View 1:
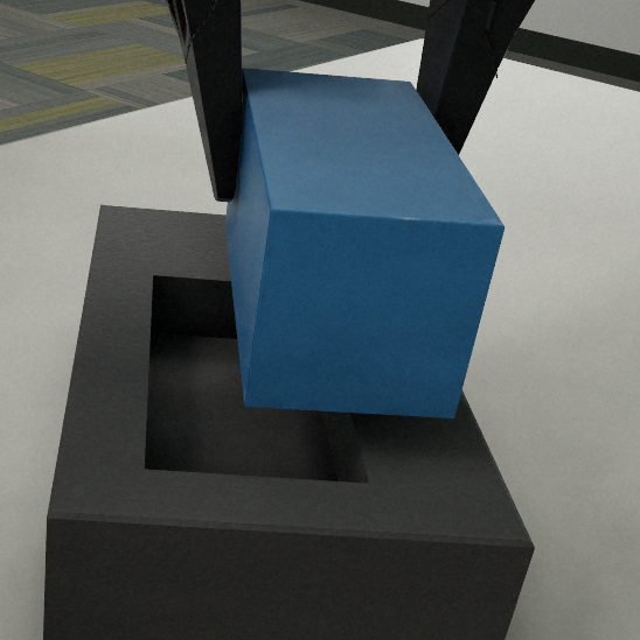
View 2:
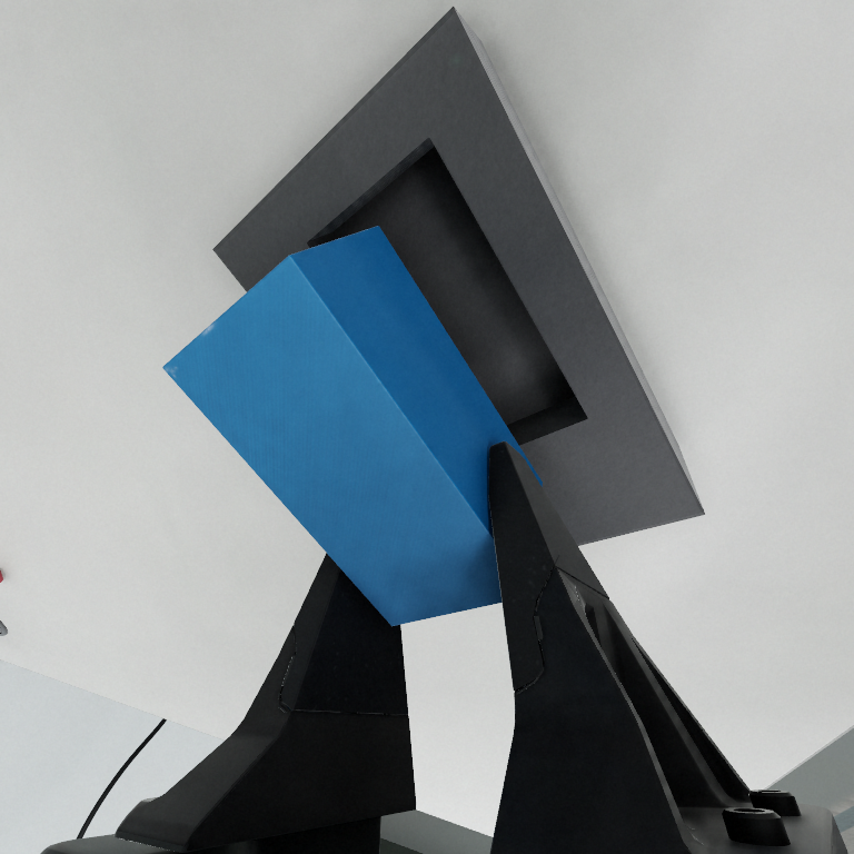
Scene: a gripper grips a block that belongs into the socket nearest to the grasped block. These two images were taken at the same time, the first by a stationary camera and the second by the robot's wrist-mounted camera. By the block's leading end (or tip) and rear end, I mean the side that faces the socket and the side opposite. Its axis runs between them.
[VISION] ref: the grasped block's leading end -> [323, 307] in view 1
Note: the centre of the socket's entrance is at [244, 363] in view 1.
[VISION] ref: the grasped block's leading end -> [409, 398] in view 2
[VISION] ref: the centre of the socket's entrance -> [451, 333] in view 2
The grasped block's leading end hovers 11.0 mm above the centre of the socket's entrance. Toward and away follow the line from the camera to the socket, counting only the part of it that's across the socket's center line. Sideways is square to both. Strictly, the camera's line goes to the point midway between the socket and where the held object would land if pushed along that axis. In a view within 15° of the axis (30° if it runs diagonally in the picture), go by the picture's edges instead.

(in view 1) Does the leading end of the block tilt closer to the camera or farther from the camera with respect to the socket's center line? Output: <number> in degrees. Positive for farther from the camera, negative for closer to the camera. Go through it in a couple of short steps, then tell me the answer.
Leading end at [323, 307]
30 mm back along its center line: [345, 180]
If it were straight, that would be at [345, 178]
The difference has a component of 1.9 px closer to the camera
At about 1.61 px/mm, that's 1.9 / 1.61 = 1.2 mm
Its rear end leans asin(1.2 / 30) = 2° that way, so its leading end points farther from the camera
Final answer: 2
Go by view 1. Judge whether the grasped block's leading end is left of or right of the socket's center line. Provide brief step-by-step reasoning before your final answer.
Leading end at [323, 307], socket at [244, 363]
Gap along the axis ≈ 11.0 mm
Pushed straight in, it lands at [315, 351]
Its miss has a component of 68.3 px right
Scale that way ≈ 4.53 px/mm
Offset = 68.3 / 4.53 = 15.1 mm
Final answer: right
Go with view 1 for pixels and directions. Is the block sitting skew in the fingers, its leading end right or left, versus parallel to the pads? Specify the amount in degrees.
1° right
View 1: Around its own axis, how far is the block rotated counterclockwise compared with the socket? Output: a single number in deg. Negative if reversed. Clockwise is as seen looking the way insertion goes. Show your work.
Across its leading end, its midline runs from [233, 302] to [412, 313]
Matched to the socket, that would run from [233, 301] to [412, 313]
So it's rolled about 0°
Final answer: 0
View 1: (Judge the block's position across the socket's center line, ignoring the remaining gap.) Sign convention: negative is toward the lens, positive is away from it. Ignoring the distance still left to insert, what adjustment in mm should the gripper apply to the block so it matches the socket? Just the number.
-10.4
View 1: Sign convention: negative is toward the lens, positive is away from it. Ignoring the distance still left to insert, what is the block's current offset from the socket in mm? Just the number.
10.4
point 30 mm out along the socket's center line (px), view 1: [261, 236]
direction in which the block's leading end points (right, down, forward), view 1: [-0.09, 0.85, 0.52]
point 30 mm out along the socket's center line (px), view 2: [423, 381]
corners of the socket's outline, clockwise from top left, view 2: [306, 242], [429, 136], [588, 418], [466, 466]
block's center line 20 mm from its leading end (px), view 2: [385, 435]
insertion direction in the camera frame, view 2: [0.25, -0.53, 0.81]
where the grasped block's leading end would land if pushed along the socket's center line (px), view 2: [420, 381]
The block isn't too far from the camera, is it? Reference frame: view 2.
Yes, it is.
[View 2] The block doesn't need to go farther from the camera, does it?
No, it doesn't.
